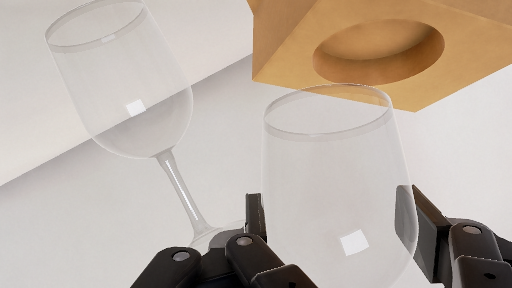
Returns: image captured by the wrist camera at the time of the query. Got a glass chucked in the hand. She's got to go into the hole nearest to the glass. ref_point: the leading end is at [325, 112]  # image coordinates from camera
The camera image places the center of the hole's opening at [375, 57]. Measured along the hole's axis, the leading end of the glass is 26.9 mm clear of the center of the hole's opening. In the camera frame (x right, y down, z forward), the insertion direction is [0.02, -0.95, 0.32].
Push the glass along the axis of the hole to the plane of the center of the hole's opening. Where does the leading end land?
[323, 54]
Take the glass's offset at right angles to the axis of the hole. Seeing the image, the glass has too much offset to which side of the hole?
The left
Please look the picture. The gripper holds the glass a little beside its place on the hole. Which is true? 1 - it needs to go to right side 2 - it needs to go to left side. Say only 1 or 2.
1
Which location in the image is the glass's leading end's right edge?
[391, 103]
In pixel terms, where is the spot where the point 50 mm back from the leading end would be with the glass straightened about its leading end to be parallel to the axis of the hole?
[330, 235]
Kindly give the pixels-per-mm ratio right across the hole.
2.4
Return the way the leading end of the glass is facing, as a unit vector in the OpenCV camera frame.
[-0.04, -0.95, 0.32]
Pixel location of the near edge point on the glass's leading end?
[319, 84]
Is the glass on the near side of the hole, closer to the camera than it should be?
Yes
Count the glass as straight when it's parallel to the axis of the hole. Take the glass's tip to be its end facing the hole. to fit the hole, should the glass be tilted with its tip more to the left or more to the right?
right
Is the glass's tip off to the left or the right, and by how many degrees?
The left, 3°
